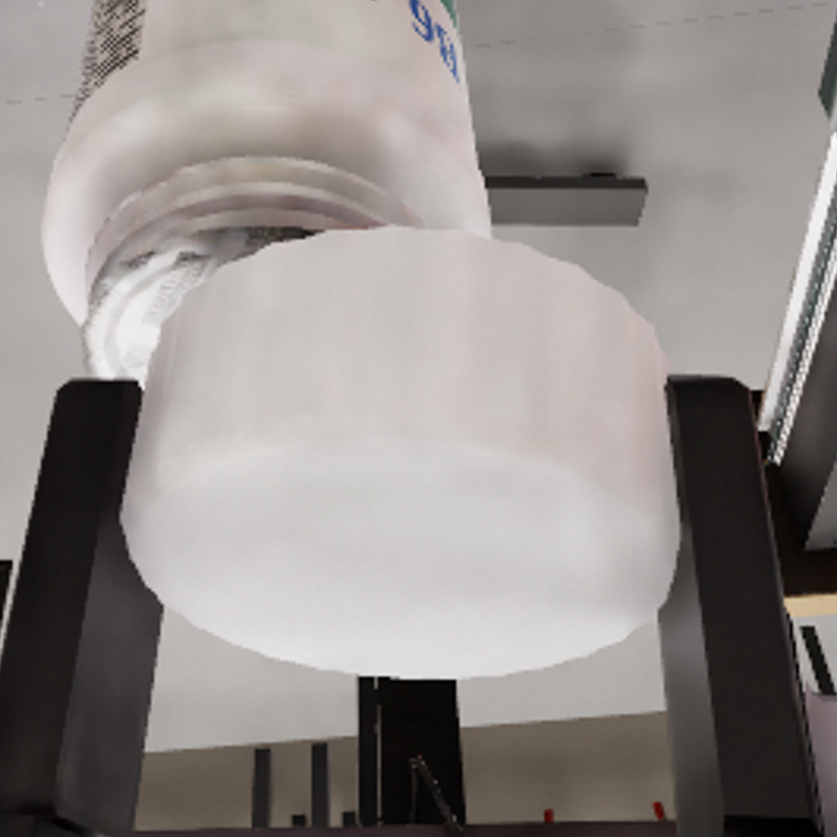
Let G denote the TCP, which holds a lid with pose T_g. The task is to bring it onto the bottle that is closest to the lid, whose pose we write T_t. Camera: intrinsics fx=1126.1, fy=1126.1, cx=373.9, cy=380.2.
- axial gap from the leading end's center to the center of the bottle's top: 12 mm
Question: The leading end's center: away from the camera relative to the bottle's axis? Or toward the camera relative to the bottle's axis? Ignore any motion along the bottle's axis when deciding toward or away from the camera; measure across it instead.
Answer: toward
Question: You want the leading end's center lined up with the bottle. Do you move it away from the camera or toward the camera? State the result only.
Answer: away
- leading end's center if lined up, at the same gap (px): [264, 448]
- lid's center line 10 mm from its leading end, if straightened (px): [413, 486]
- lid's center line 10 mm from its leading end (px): [403, 490]
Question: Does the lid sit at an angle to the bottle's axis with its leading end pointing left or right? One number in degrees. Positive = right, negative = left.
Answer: 5
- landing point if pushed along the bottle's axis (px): [402, 315]
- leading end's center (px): [408, 403]
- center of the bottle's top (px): [267, 361]
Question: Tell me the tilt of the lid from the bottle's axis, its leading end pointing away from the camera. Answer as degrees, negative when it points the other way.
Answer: -3
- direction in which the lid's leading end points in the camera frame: [0.06, -0.81, 0.58]
